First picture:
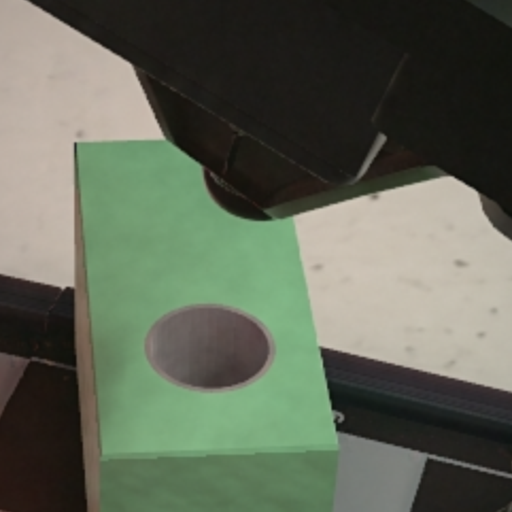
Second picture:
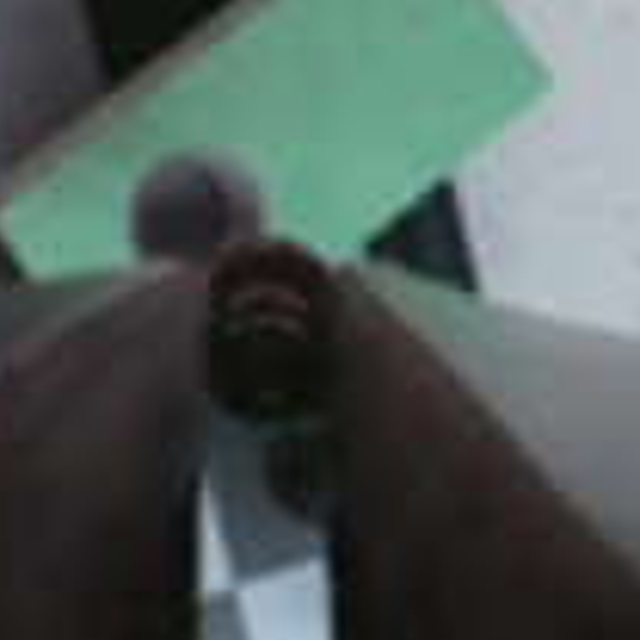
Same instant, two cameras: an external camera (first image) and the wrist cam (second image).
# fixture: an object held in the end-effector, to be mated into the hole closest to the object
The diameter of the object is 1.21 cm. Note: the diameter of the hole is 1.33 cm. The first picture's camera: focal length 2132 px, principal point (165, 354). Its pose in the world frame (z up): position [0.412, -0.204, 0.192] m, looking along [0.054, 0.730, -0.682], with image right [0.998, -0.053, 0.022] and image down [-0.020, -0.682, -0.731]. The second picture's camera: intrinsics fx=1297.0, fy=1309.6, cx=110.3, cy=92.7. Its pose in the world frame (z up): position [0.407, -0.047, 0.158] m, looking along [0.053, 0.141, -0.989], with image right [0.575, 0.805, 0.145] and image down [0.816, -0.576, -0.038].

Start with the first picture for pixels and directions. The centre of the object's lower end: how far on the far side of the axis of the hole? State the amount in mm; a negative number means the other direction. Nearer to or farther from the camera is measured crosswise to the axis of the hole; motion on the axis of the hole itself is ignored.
-2.8

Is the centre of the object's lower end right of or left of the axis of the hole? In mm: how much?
right, 4.5 mm

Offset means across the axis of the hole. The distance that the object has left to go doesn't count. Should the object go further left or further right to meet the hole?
left

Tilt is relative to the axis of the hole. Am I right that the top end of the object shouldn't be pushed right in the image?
No

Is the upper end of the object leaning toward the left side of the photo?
Yes

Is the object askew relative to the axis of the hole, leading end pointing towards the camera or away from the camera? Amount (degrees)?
away, 15°

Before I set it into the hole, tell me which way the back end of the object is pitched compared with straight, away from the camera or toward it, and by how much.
Toward the camera by 15°
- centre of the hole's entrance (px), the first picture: (210, 347)
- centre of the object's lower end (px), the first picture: (262, 175)
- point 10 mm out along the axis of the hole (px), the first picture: (213, 279)
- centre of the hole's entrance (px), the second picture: (197, 222)
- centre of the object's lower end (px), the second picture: (266, 310)
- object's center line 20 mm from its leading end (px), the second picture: (266, 374)
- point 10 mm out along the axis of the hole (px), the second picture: (220, 228)
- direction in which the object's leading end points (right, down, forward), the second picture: [0.12, -0.04, 0.99]
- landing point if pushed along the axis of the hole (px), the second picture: (194, 276)
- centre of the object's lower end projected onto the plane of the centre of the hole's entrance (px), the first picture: (249, 366)

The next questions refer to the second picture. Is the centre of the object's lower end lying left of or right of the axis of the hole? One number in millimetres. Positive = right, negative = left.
-0.3
